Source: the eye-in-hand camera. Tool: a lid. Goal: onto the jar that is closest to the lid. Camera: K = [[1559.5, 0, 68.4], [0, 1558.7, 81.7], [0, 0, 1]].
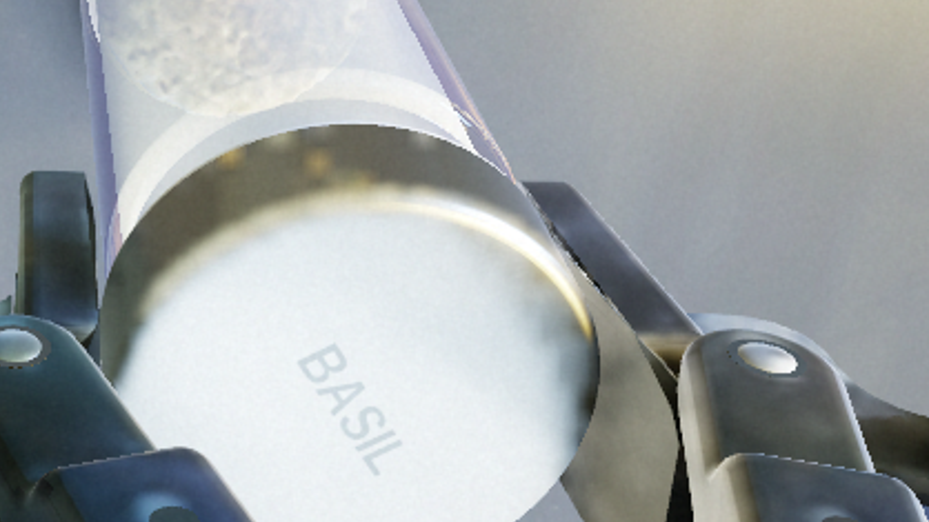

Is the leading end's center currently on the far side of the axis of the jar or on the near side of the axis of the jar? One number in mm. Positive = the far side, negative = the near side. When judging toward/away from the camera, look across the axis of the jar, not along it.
-1.1
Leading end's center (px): [327, 317]
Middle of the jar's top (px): [316, 266]
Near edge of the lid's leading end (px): [270, 129]
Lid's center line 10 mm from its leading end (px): [347, 383]
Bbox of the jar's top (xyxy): [111, 84, 522, 427]
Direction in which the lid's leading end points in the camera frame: [-0.04, -0.47, 0.88]
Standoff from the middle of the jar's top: 10.1 mm
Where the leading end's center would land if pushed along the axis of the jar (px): [310, 259]
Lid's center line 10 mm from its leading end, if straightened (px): [346, 381]
